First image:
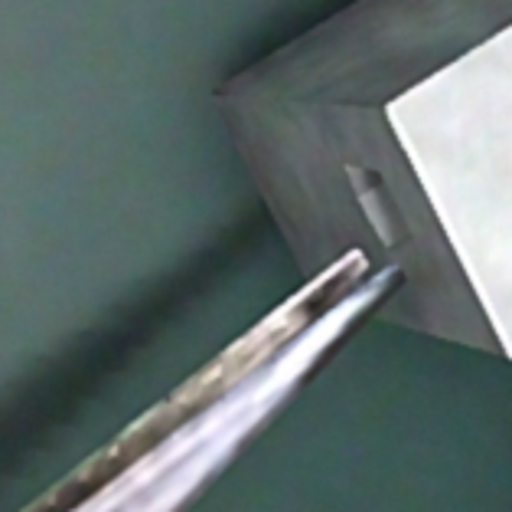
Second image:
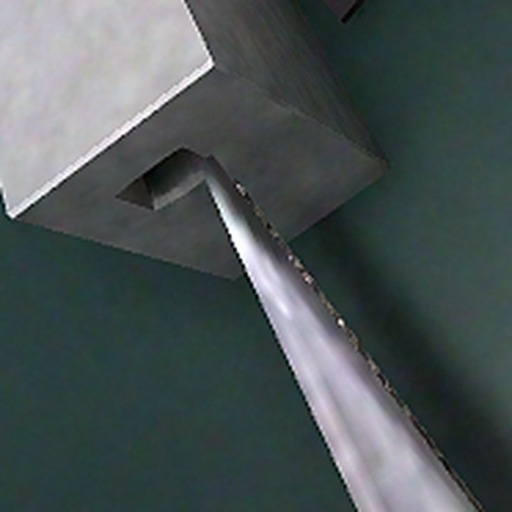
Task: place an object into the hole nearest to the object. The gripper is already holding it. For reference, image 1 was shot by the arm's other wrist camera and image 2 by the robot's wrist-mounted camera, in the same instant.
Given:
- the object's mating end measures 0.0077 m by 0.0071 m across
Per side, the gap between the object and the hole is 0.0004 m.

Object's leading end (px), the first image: (380, 264)
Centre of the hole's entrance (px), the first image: (381, 209)
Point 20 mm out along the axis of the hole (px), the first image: (194, 331)
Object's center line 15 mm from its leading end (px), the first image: (257, 374)
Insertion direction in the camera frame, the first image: [0.83, -0.51, 0.23]
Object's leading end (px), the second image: (219, 173)
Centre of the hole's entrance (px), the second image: (169, 180)
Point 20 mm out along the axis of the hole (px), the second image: (247, 376)
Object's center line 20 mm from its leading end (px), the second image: (324, 349)
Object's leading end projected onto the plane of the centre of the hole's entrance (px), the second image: (212, 157)
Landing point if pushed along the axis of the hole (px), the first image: (397, 253)
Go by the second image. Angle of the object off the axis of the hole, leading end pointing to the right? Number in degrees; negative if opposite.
-6
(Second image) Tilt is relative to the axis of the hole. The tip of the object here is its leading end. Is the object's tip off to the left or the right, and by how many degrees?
The left, 6°
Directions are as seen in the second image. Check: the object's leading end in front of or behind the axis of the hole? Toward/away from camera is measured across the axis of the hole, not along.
In front
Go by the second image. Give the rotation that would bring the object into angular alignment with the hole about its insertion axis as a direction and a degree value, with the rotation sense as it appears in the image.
anticlockwise 12 deg
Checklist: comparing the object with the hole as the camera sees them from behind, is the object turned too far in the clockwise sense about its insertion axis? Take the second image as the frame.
Yes
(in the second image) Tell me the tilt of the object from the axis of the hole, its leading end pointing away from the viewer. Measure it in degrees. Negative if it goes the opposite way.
6
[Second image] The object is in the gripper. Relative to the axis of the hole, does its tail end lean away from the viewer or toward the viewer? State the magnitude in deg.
6 deg toward
